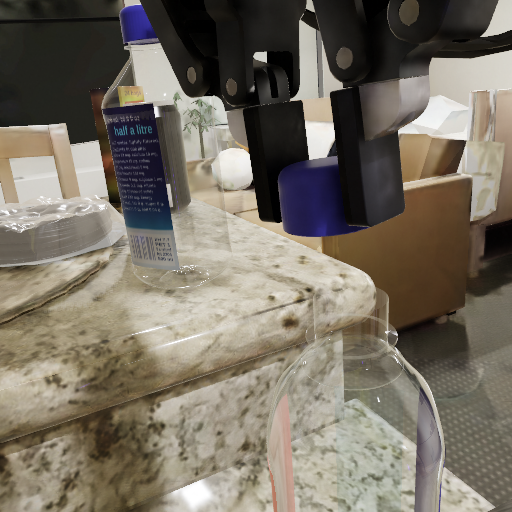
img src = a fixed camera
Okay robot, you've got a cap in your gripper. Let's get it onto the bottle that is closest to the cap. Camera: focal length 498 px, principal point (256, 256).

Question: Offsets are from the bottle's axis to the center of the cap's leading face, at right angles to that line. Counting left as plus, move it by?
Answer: -5.6 mm

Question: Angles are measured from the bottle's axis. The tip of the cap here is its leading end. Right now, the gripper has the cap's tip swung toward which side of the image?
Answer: Right

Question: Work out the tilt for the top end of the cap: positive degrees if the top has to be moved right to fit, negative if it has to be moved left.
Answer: +3.9°

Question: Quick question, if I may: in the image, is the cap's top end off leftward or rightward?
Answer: It is off 3.9° leftward.

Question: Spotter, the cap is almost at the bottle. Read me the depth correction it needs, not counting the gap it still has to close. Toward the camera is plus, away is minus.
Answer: -2.2 mm

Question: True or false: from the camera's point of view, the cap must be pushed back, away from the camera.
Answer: True

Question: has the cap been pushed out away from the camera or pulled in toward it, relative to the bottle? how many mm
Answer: pulled in toward the camera, 2.2 mm
